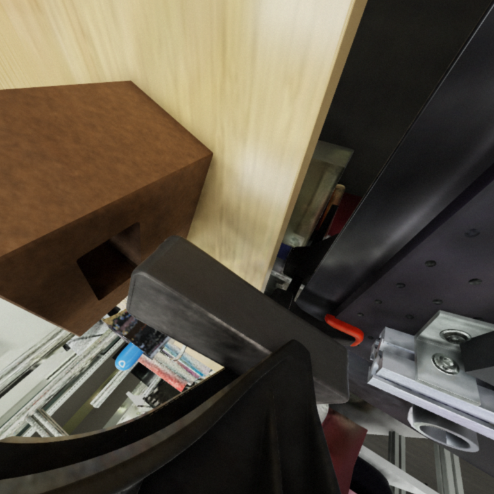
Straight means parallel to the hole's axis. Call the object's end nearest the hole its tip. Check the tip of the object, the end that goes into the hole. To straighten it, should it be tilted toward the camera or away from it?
Away from it
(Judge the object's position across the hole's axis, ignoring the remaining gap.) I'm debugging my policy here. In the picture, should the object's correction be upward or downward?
Downward
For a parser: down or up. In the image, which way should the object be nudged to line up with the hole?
down
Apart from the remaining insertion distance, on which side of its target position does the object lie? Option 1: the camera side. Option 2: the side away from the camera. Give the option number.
1
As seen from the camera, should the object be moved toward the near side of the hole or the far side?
far
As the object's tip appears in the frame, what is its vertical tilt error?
Tip tilted down
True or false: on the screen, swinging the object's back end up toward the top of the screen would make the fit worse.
True
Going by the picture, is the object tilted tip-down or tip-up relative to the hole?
tip-down
